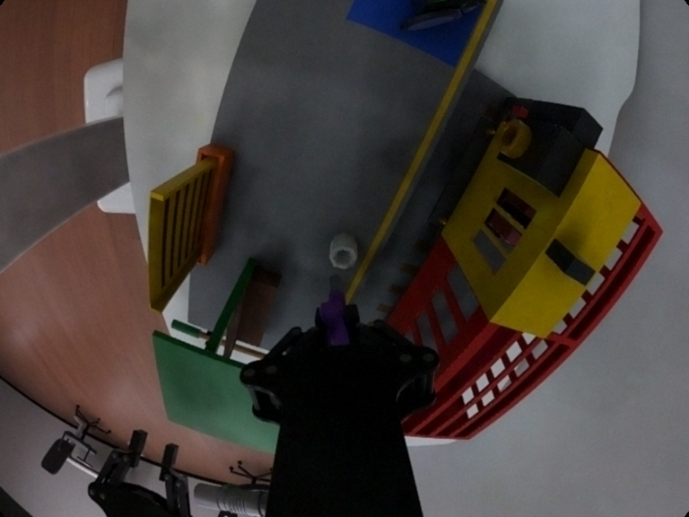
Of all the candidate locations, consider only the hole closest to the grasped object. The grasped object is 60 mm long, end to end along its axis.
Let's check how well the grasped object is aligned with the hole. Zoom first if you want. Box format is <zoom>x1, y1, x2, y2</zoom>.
<zoom>280, 230, 380, 330</zoom>
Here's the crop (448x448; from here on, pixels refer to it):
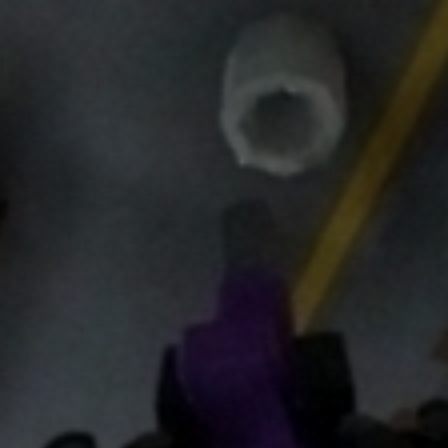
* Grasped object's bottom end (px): (249, 212)
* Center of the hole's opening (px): (283, 124)
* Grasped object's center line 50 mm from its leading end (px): (257, 410)
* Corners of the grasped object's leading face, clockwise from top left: (224, 201), (263, 191), (273, 223), (235, 232)
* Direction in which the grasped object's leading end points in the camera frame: [-0.05, -0.50, 0.86]
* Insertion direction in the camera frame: [0.01, -0.52, 0.85]
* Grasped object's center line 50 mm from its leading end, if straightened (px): (236, 415)
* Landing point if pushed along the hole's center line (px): (254, 127)
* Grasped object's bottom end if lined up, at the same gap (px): (280, 209)
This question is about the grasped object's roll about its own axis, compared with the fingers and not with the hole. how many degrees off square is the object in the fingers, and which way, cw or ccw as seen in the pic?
10° ccw
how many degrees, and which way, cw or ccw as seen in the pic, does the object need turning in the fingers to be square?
10° cw
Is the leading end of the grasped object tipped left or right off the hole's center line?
Left
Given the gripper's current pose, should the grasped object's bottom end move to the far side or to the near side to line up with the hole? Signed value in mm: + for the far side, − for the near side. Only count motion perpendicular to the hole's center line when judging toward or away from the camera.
-0.9
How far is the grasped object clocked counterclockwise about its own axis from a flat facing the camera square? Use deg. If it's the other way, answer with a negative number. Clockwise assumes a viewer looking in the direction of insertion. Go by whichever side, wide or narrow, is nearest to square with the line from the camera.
14
